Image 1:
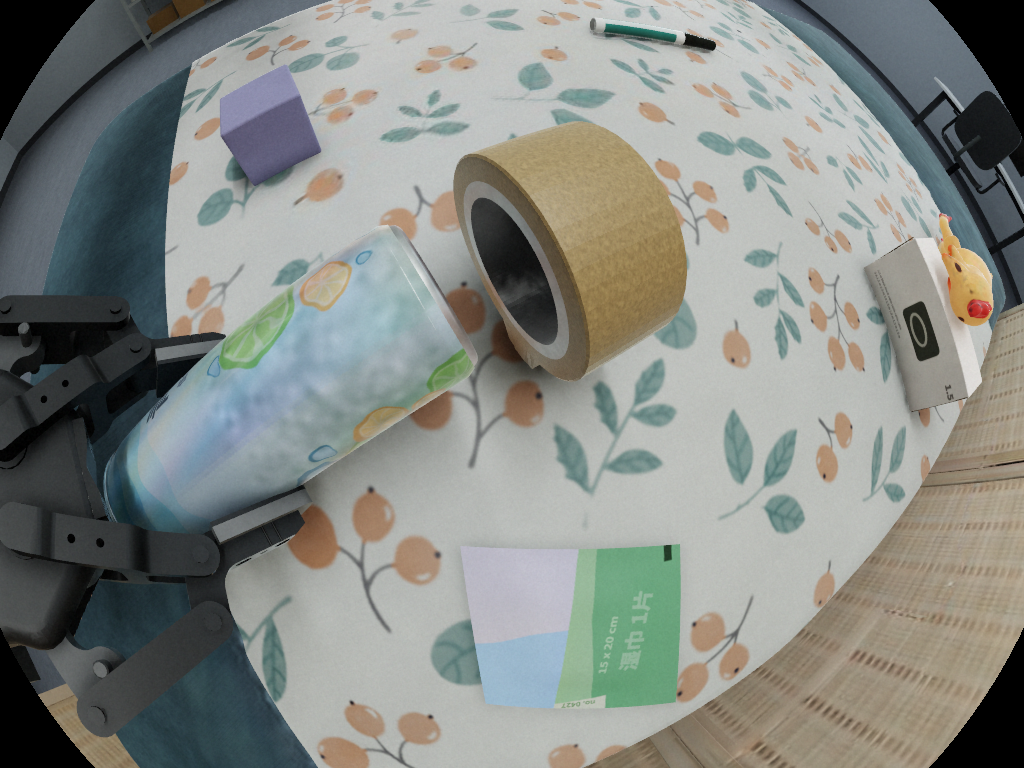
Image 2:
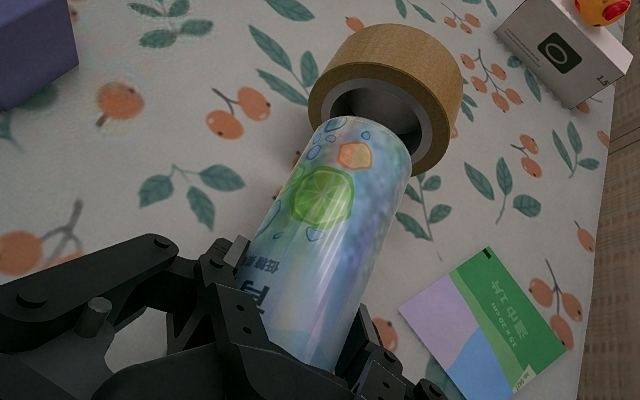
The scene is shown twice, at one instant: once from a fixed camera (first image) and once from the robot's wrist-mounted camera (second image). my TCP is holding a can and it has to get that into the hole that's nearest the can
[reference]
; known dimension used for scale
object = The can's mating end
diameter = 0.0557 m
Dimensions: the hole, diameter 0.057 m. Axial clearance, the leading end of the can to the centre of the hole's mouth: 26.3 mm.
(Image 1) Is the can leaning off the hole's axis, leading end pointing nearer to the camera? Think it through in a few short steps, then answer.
If it were straight, the can would be seen about 83° from end-on
It's seen about 88° from end-on
Its back end leans 88 - 83 = 5° further from the camera, so its leading end points nearer to the camera
Answer: Yes

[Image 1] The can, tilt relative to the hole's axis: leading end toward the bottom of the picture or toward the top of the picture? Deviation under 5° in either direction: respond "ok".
ok

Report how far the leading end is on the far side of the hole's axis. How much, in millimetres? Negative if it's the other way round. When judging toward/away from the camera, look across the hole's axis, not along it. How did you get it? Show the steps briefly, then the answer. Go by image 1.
Image 1: leading end at [438, 291], hole at [510, 273]
Image 2: leading end at [364, 149], hole at [374, 128]
Let g be the gap along the axis, d the offset away from image 1's camera, and s the offset downward in image 1
s ≈ -5.2 mm
In image 1 it looks 22.7 mm out along the axis: 0.95 g + 0.31 d + 0.01 s = 22.7
In image 2 it looks 0.2 mm across the axis (right is positive): -0.59 d + 0.8 s = 0.2
Solving: g = 26.4 mm, d = -7.4 mm
Answer: -7.4

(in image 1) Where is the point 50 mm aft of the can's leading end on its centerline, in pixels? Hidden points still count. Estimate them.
[310, 376]

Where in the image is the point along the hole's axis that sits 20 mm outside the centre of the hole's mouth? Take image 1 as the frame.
[459, 298]

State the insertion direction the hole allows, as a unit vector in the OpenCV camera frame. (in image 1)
[0.85, -0.49, 0.18]

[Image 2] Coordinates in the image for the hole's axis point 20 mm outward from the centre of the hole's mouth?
[363, 151]

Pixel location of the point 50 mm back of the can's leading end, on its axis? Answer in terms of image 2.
[327, 225]

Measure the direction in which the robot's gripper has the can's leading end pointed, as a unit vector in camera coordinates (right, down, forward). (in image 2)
[0.41, -0.80, 0.44]

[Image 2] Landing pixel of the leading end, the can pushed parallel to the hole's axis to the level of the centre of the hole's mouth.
[379, 118]

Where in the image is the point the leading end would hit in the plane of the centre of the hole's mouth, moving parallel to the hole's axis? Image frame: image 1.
[509, 256]
